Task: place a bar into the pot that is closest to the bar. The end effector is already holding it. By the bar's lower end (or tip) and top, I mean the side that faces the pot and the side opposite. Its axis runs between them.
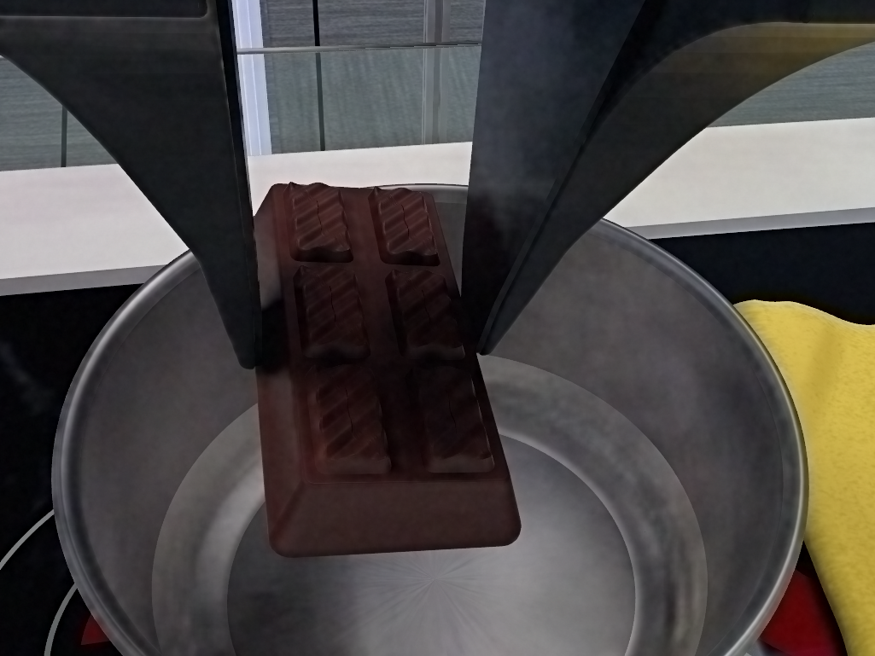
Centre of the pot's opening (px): [441, 411]
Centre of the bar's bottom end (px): [368, 370]
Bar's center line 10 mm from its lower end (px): [376, 322]
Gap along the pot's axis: 7.9 mm
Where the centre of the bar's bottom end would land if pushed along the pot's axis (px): [368, 404]
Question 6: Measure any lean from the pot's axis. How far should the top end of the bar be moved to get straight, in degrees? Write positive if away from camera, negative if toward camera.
-3°
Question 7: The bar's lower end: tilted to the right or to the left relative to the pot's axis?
Left
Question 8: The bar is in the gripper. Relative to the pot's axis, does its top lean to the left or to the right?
Right
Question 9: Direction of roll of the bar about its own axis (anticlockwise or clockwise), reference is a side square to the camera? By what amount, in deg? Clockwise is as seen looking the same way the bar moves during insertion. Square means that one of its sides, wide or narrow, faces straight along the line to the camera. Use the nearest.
14° anticlockwise
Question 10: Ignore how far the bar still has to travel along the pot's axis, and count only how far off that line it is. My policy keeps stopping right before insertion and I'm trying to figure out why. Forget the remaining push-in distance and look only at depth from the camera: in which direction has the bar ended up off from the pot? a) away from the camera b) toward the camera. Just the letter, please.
a
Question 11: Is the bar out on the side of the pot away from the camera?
Yes
